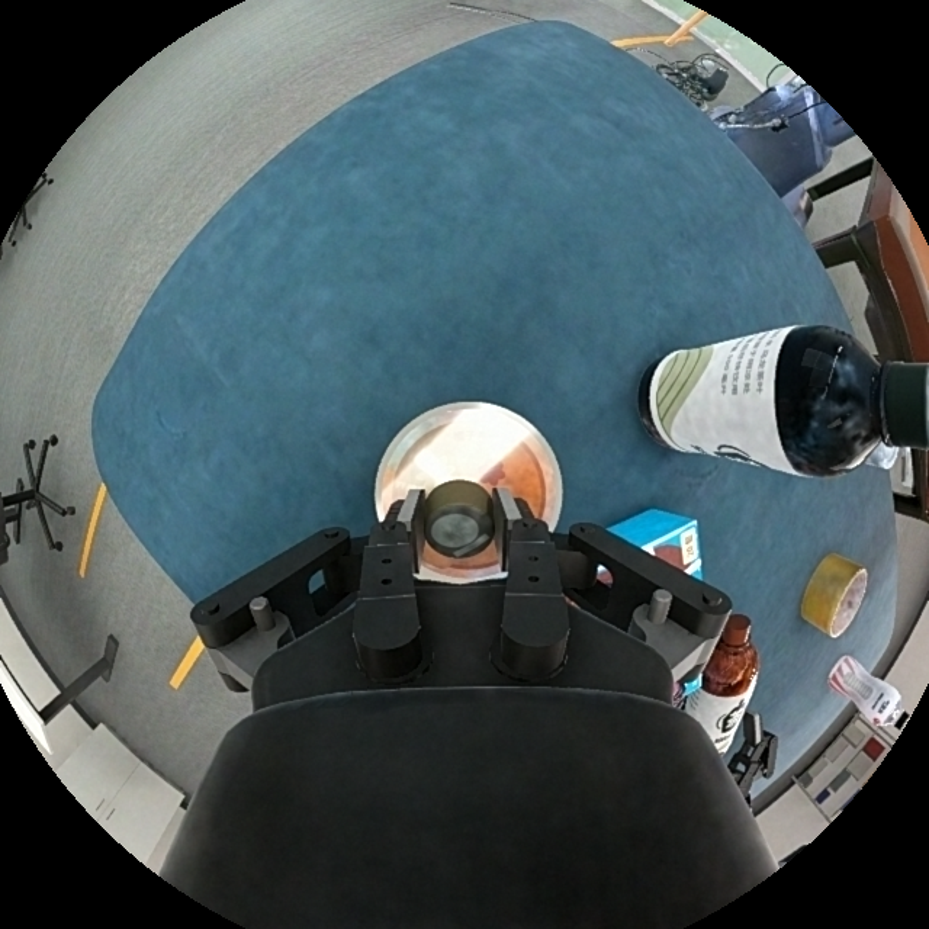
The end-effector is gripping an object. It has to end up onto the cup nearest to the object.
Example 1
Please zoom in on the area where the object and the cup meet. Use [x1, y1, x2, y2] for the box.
[290, 280, 700, 690]
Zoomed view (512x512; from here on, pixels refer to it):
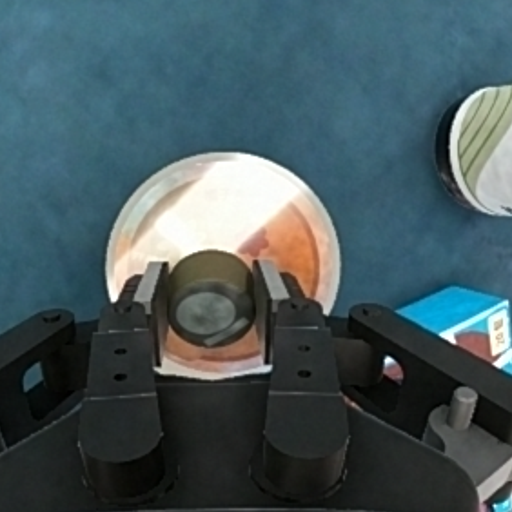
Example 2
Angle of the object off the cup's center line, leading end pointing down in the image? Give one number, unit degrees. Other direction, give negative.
-20
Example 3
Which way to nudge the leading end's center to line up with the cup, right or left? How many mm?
5 mm right
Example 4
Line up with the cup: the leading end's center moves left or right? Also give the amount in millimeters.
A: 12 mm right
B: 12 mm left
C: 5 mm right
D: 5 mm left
C
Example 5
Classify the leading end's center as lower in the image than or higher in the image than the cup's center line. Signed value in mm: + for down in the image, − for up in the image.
0
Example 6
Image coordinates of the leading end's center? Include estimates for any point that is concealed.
[211, 285]
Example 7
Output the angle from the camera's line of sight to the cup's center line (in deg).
15
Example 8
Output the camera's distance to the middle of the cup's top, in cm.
17.0 cm
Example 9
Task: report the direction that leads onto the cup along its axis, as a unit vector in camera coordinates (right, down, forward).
[-0.03, -0.14, 0.99]
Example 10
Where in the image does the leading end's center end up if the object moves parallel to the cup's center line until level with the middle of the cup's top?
[210, 277]
